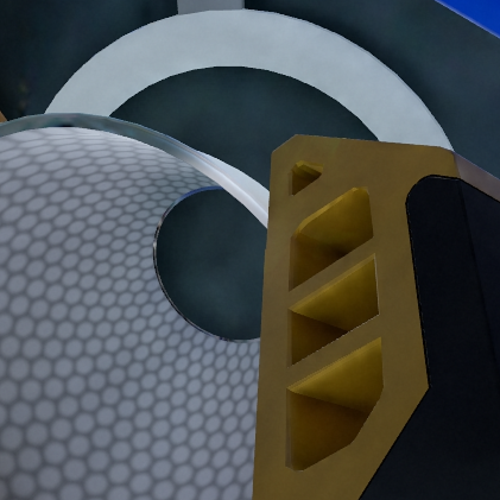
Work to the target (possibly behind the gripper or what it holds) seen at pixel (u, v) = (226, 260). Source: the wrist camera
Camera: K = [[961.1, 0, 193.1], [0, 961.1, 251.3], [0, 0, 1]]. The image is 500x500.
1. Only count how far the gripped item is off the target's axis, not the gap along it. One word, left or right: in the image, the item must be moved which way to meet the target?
left
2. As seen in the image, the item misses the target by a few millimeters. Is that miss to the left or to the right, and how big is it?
To the right, 1.2 mm
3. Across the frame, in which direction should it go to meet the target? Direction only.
left
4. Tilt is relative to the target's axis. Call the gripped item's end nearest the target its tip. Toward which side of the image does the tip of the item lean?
Right
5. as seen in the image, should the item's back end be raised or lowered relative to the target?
it should be raised.
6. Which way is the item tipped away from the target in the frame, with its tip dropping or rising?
rising
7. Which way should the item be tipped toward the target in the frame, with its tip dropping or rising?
dropping
